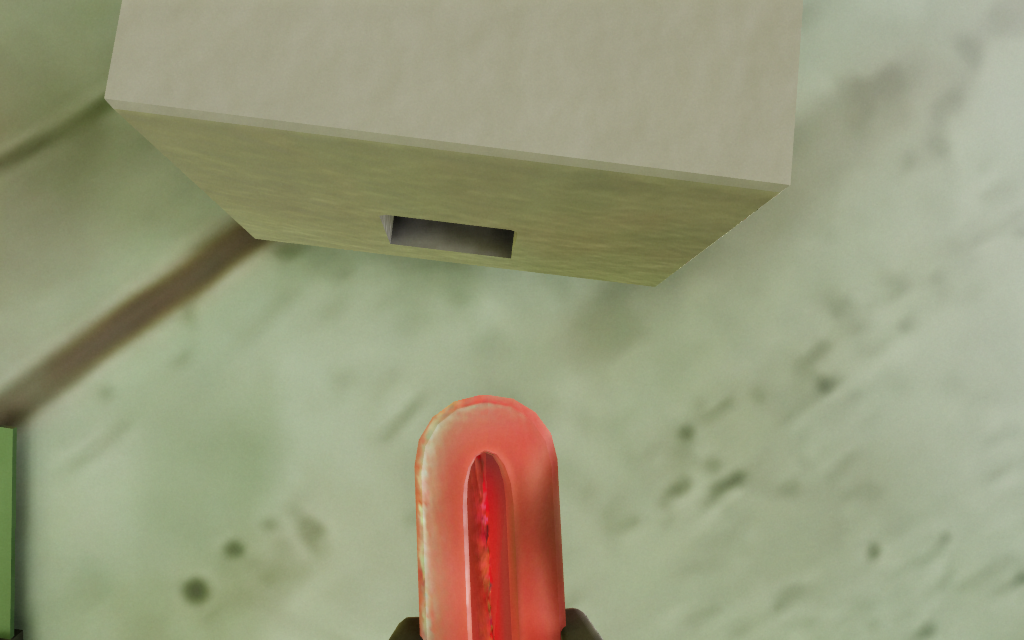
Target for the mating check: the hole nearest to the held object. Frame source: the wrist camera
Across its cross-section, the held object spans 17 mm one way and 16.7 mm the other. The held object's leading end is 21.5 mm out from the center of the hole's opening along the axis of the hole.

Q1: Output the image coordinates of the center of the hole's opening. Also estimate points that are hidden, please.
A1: [449, 237]

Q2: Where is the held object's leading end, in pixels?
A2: [482, 397]

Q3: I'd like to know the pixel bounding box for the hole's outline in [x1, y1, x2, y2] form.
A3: [378, 213, 518, 258]

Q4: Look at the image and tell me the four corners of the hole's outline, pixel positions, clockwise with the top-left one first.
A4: [378, 213], [518, 231], [511, 258], [390, 243]

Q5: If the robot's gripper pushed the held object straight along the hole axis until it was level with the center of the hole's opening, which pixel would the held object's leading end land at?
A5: [501, 234]

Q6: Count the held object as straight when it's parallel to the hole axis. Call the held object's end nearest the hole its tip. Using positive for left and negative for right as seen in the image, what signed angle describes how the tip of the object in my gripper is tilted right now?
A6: 9°

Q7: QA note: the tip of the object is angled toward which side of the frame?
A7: Left

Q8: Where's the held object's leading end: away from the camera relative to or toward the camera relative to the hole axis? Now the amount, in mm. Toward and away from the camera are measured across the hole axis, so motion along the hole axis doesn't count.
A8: toward, 6.1 mm

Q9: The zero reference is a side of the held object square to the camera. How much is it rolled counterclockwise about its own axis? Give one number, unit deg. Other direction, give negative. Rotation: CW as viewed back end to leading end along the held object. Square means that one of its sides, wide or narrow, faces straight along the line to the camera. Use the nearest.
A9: -1

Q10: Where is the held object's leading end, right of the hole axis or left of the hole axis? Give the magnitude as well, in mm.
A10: right, 6.8 mm

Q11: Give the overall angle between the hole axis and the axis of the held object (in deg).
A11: 9 degrees
